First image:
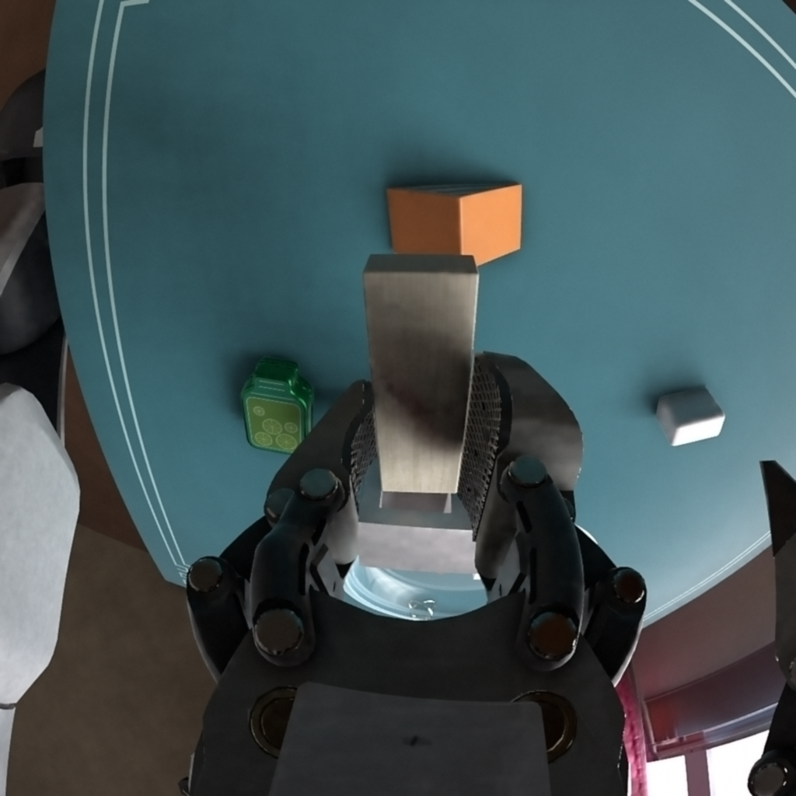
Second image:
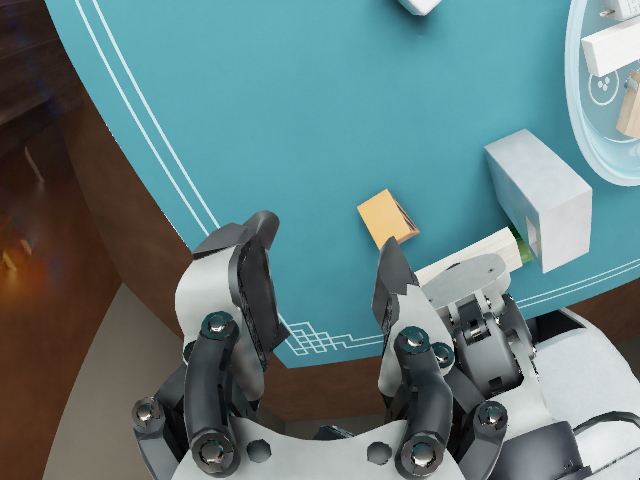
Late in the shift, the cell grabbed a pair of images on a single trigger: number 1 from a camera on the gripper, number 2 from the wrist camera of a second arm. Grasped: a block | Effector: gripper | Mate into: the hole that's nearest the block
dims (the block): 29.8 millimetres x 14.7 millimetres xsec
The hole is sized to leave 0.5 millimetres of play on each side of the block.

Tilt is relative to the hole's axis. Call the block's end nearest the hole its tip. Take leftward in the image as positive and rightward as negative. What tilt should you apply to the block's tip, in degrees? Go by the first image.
5°

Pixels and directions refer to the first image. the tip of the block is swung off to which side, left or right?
right

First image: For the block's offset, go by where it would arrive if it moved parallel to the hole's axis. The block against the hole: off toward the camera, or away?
toward the camera

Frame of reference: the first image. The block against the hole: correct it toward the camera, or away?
away
